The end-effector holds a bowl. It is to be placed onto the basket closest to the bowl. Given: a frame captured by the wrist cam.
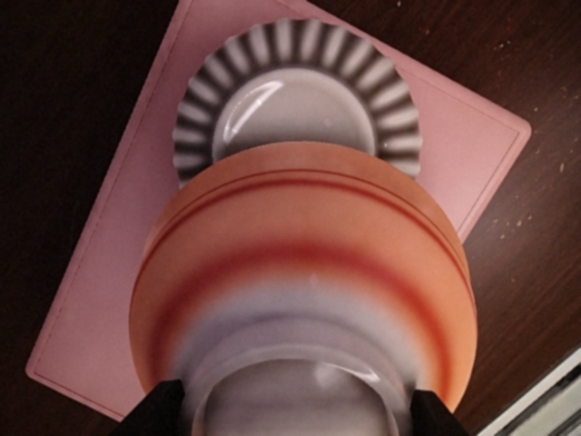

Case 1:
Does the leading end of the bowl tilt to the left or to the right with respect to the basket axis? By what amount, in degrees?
2° left
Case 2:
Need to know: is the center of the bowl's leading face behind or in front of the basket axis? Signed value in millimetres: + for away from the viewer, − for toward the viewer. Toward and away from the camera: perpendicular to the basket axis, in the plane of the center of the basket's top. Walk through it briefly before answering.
Leading end at (301, 304), basket at (254, 263)
Gap along the axis ≈ 80.3 mm
Pushed straight on, it lands at (305, 246)
Its miss has a component of 30.5 px toward the viewer
Scale that way ≈ 1.73 px/mm
Offset = 30.5 / 1.73 = 17.6 mm
Final answer: -17.6
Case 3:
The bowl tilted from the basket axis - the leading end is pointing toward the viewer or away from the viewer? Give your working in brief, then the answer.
Leading end at (301, 304)
50 mm back along its center line: (295, 413)
If it were straight, that would be at (295, 388)
The difference has a component of 24.9 px away from the viewer
At about 3.81 px/mm, that's 24.9 / 3.81 = 6.5 mm
Its tail end leans asin(6.5 / 50) = 7° that way, so its leading end points toward the viewer
Final answer: Toward
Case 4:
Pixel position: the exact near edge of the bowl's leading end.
(353, 148)
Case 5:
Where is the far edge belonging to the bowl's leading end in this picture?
(260, 425)
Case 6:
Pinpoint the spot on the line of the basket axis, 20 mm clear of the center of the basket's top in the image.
(248, 275)
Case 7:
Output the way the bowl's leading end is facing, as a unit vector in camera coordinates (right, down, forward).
[0.05, -0.32, 0.95]
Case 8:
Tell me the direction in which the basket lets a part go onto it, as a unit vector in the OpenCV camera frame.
[0.05, -0.18, 0.98]
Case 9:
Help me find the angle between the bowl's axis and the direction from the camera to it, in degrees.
31
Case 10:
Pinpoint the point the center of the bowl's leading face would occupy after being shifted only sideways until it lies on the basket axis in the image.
(223, 328)
